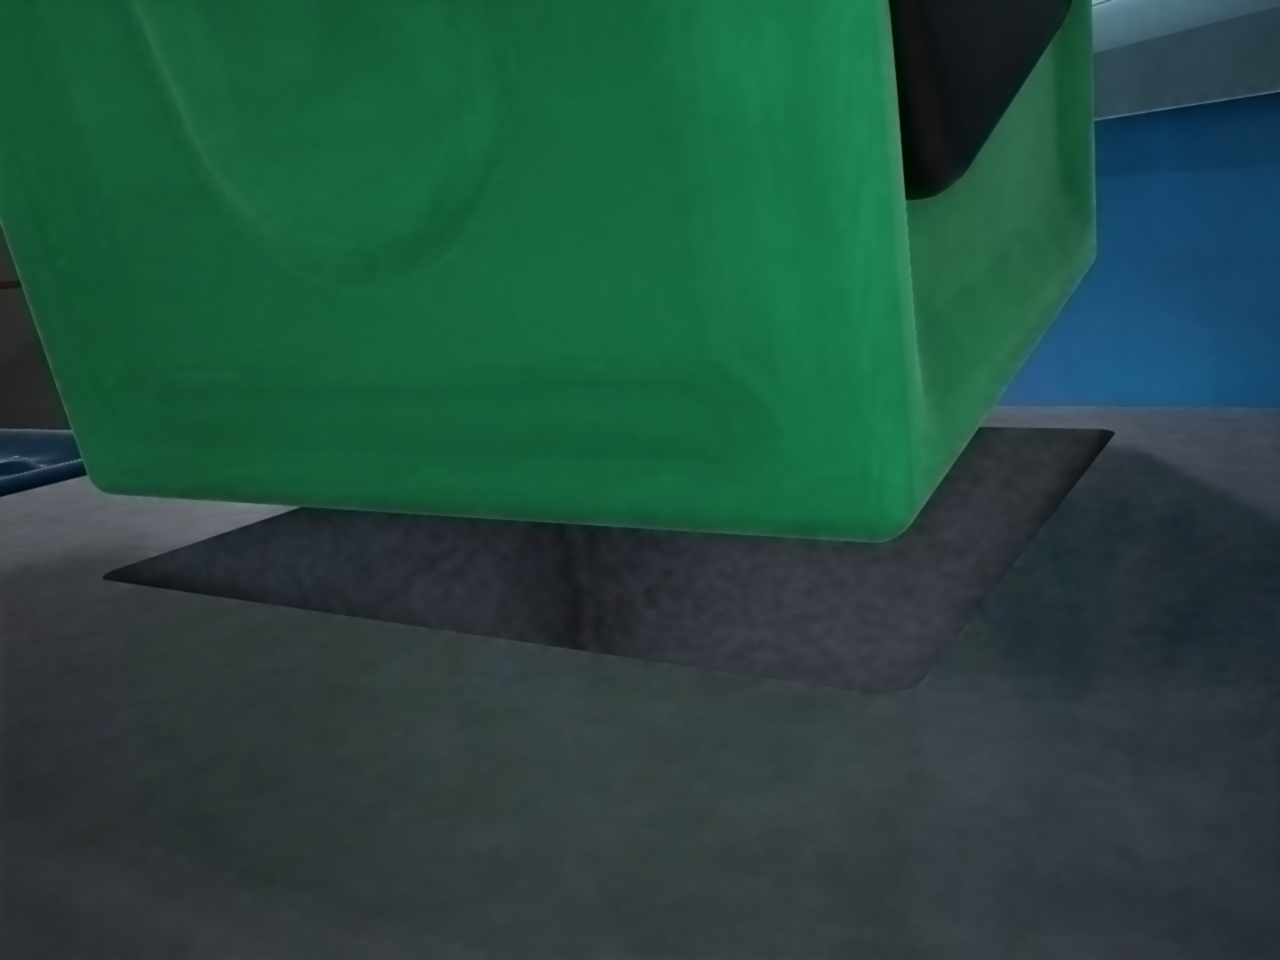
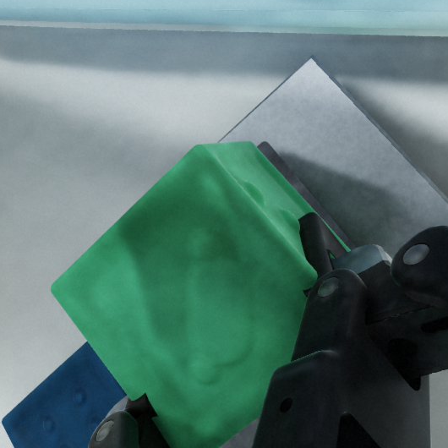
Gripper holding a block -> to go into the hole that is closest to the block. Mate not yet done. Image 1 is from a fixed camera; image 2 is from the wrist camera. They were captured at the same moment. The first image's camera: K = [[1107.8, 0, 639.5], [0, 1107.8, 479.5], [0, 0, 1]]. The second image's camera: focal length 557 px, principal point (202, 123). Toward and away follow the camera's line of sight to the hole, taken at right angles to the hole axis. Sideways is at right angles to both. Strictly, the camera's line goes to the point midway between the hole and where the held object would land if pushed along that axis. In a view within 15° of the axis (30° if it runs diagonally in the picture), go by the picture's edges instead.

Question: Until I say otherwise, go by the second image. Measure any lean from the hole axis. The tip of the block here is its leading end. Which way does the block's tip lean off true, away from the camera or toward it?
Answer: Away
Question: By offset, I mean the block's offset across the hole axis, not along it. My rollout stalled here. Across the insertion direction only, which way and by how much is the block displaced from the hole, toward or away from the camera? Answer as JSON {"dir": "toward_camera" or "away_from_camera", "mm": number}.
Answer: {"dir": "away_from_camera", "mm": 0.6}
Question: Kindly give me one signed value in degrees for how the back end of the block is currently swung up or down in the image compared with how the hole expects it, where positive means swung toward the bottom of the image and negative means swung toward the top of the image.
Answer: +7.6°
